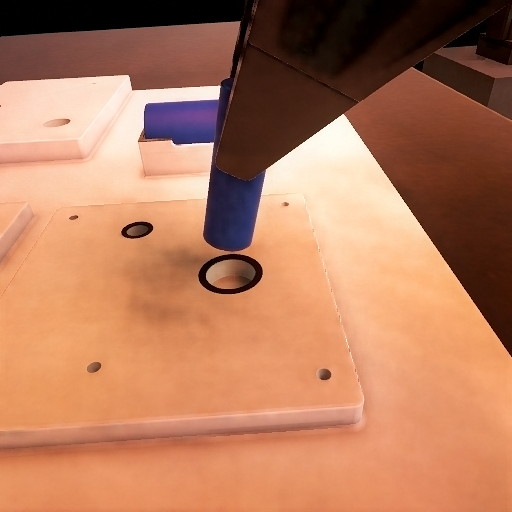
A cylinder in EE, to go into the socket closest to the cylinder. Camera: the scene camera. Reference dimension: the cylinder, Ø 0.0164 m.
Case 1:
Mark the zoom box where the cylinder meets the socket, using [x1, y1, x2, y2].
[150, 180, 310, 340]
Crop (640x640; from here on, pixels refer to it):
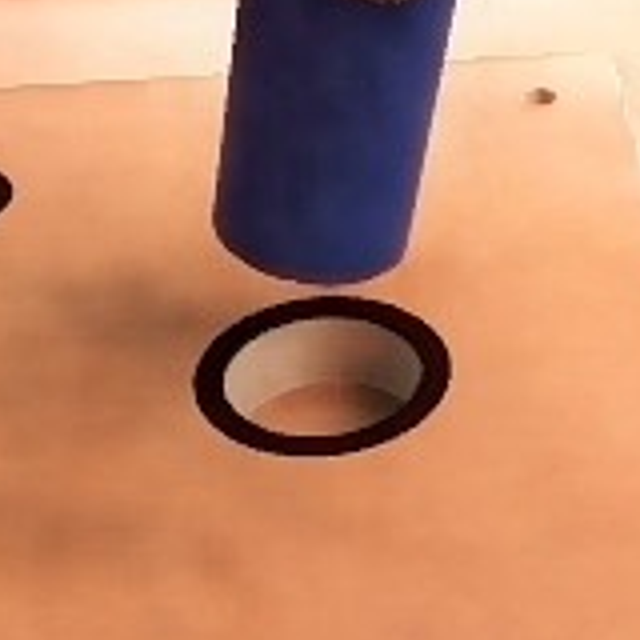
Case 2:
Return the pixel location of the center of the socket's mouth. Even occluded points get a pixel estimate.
(322, 371)
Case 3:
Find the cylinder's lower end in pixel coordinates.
(310, 232)
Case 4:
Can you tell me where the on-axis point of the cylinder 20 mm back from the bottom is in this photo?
(344, 15)
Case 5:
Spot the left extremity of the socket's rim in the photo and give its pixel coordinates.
(221, 381)
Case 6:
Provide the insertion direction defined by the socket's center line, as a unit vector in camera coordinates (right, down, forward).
[0.04, 0.81, 0.59]
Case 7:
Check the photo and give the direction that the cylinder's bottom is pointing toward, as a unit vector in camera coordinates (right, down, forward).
[-0.17, 0.80, 0.57]
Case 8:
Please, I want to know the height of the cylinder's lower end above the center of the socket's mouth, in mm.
12.6 mm
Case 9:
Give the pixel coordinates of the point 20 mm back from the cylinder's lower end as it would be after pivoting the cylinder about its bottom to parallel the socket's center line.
(289, 13)
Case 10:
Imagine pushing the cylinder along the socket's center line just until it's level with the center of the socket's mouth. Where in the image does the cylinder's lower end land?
(321, 351)
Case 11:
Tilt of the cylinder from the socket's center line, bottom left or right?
Left
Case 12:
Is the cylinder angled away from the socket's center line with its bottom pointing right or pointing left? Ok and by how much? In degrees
Left, 12°
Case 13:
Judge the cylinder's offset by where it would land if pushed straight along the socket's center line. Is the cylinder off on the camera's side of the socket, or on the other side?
the other side
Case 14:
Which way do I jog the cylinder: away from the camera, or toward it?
toward
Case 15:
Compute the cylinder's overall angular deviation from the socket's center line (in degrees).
12°
